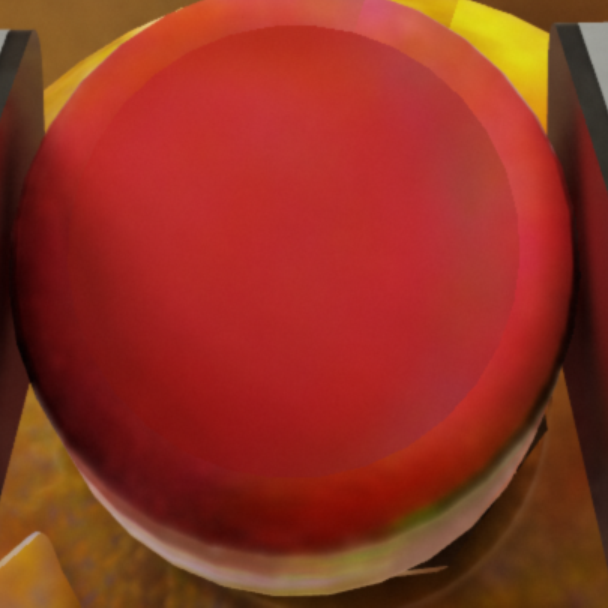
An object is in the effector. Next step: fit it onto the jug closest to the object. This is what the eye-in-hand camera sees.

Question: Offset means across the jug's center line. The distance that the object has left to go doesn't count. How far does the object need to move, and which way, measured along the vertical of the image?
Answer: 2 mm toward the bottom

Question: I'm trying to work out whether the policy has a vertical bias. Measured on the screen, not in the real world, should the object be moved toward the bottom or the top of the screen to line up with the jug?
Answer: Bottom

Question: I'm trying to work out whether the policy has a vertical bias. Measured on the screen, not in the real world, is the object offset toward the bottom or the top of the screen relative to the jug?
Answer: Top

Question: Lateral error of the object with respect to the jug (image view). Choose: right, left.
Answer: Left

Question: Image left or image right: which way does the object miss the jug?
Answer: Image left

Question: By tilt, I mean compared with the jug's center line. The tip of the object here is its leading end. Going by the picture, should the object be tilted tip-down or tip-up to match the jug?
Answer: tip-up

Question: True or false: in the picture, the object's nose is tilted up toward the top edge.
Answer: False

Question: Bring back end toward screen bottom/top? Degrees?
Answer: Toward screen bottom, 6°
